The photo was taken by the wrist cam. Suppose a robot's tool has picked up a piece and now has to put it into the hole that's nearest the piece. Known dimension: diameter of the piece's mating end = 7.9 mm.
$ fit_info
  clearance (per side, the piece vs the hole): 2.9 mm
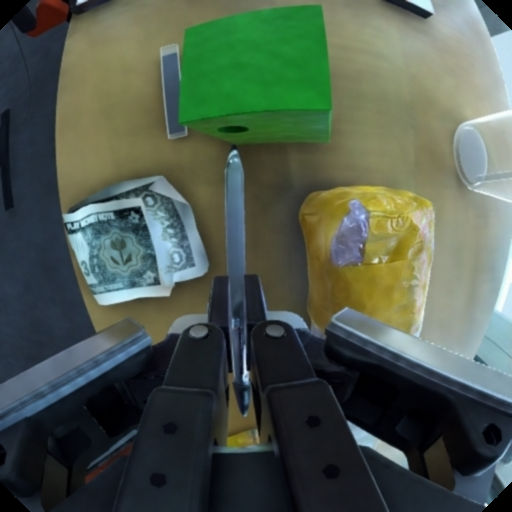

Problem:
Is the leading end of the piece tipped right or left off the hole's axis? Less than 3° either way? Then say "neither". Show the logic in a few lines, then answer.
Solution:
Leading end at [233, 145]
50 mm back along its center line: [237, 261]
If it were straight, that would be at [236, 258]
The difference has a component of 0.9 px right
At about 2.26 px/mm, that's 0.9 / 2.26 = 0.4 mm
Its tail end leans asin(0.4 / 50) = 0° that way
Final answer: neither

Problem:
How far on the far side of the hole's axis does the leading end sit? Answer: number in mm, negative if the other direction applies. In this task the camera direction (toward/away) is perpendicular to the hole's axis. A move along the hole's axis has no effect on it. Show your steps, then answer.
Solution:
Leading end at [233, 145], hole at [233, 129]
Gap along the axis ≈ 7.3 mm
Pushed straight in, it lands at [233, 128]
Its miss has a component of 0.9 px to the near side
Scale that way ≈ 0.52 px/mm
Offset = 0.9 / 0.52 = 1.7 mm
Final answer: -1.7

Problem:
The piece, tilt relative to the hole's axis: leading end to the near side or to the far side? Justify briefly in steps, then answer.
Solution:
If it were straight, the piece would be seen about 80° from end-on
It's seen about 74° from end-on
Its tail end leans 80 - 74 = 6° to the near side, so its leading end points to the far side
Final answer: Far side
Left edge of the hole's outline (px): [217, 130]
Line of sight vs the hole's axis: 77°
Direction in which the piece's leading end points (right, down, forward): [-0.02, -0.98, -0.19]
